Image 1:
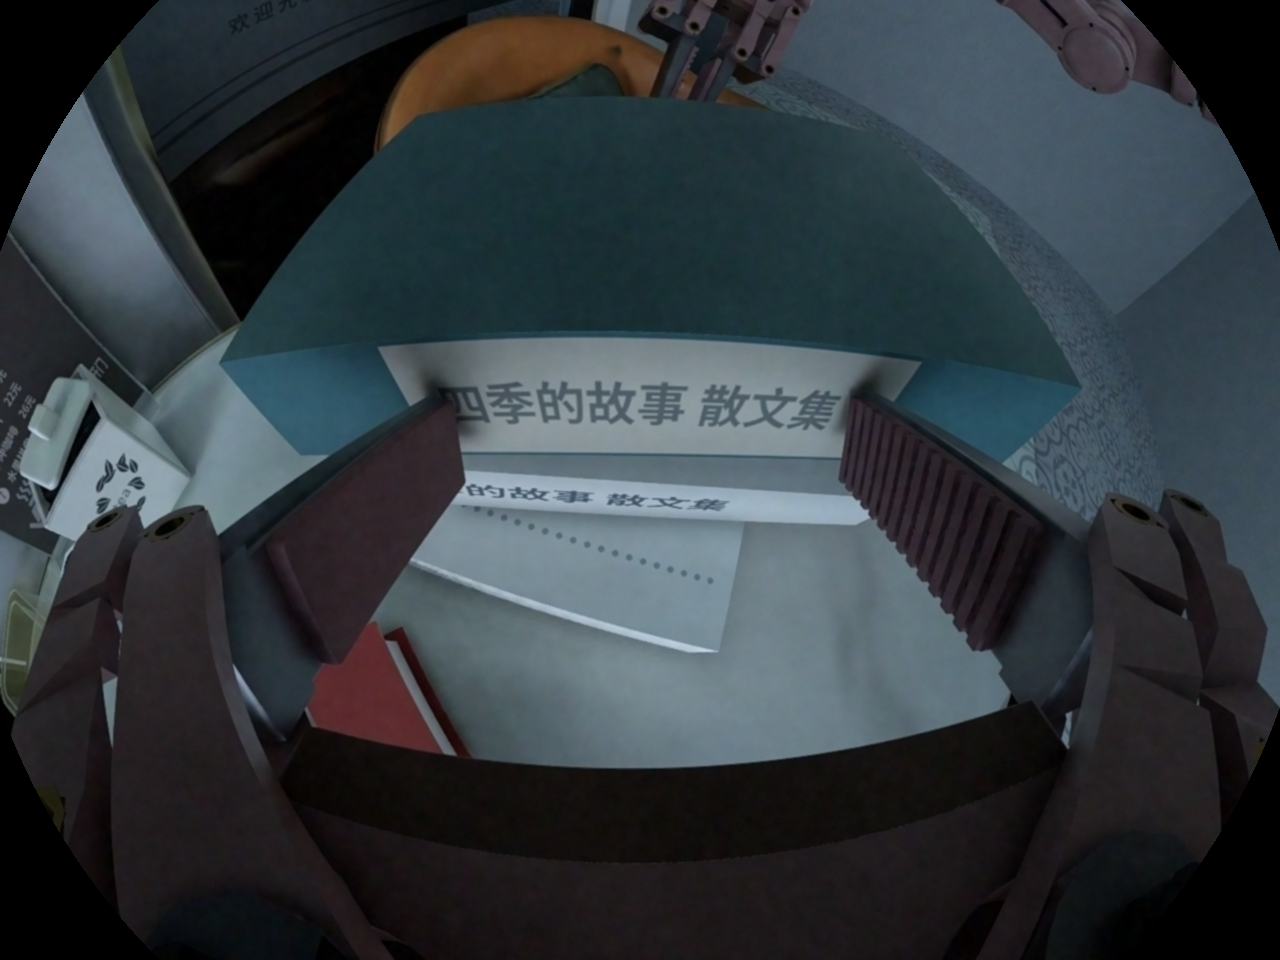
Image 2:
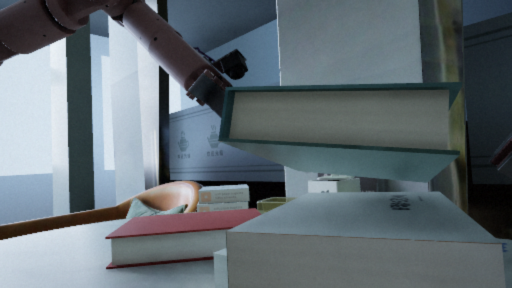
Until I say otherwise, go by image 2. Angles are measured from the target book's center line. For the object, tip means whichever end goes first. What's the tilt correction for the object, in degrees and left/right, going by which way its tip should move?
8.0° right

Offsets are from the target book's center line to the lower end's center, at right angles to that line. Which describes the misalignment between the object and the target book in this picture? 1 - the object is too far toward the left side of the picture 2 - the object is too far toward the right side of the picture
1

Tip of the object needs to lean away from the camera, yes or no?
Yes

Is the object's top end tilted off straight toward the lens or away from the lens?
Away from the lens, 7.9 degrees.

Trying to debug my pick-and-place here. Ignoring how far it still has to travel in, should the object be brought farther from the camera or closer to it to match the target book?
Closer
